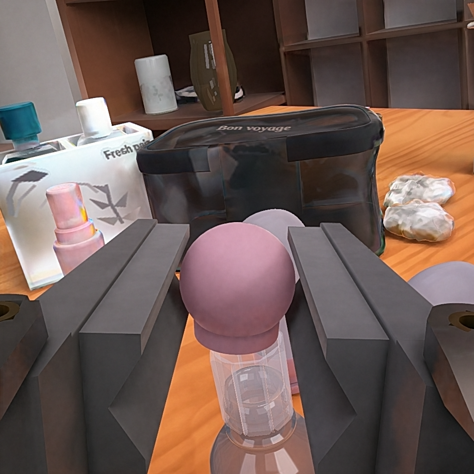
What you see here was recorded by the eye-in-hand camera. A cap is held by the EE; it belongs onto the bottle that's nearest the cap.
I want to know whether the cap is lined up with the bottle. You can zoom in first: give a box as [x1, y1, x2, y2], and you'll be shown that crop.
[100, 150, 360, 410]
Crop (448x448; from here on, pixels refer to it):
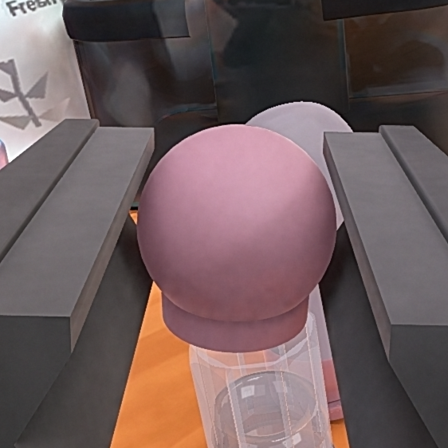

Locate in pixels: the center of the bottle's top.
(251, 330)

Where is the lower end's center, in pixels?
(234, 313)

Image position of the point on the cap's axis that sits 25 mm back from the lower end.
(238, 135)

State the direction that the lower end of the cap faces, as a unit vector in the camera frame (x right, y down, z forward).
[-0.02, 0.94, 0.34]

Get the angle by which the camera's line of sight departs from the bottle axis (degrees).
55 deg

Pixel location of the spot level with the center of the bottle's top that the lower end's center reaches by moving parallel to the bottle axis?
(240, 342)

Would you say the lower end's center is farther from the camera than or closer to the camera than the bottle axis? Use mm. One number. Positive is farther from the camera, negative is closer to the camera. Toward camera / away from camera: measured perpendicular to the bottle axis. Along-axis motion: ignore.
-2.4

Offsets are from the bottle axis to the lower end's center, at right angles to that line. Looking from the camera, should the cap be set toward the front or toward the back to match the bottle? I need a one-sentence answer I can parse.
It should be set toward the back.

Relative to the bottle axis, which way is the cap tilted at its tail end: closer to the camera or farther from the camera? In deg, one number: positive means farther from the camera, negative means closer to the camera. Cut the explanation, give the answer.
2

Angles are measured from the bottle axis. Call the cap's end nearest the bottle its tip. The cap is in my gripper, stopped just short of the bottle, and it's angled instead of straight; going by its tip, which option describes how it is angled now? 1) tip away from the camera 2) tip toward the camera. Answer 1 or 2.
2

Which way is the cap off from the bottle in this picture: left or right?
left
